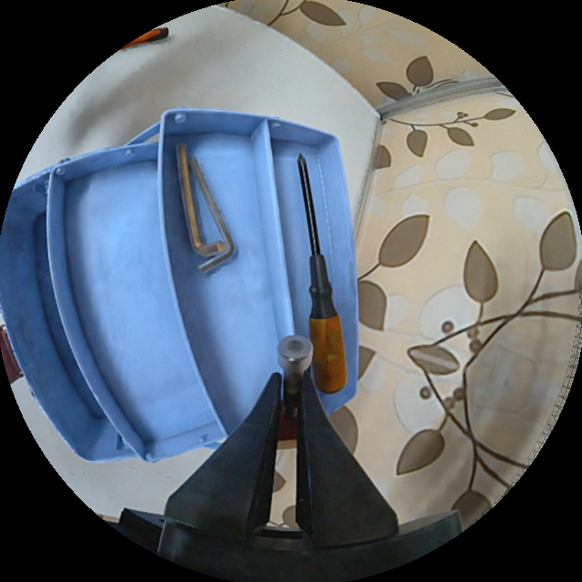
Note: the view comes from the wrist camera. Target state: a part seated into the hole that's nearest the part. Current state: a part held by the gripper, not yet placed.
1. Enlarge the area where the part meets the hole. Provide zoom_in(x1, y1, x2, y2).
zoom_in(250, 360, 350, 460)
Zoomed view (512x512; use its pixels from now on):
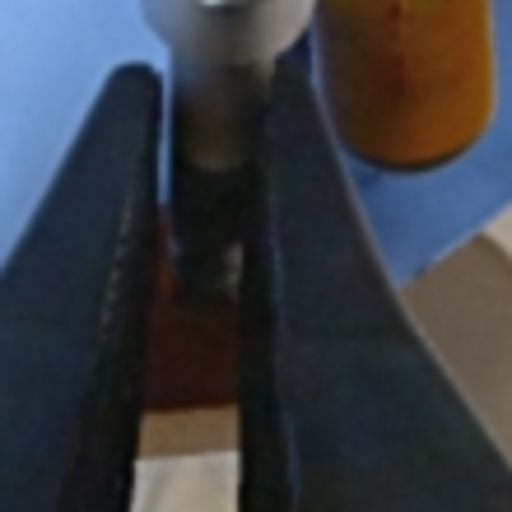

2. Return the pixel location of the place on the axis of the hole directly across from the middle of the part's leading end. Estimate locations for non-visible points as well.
(207, 245)

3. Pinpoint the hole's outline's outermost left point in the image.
(162, 274)

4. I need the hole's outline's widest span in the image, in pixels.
84 px

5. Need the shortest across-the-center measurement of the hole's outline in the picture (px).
72 px

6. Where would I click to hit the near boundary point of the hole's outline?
(200, 314)

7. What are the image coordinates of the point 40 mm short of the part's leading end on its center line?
(221, 56)

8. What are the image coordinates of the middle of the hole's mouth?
(204, 278)

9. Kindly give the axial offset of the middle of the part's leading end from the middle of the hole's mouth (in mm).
10.2 mm

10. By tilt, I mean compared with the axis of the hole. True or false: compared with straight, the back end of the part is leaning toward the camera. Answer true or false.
false

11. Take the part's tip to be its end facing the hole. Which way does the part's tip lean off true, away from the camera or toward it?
Toward

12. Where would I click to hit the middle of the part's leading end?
(206, 259)

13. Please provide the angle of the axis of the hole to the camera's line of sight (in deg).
23°

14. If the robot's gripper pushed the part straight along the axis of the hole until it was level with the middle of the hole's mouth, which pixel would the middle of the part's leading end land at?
(203, 291)

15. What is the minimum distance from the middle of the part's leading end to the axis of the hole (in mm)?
1.9 mm
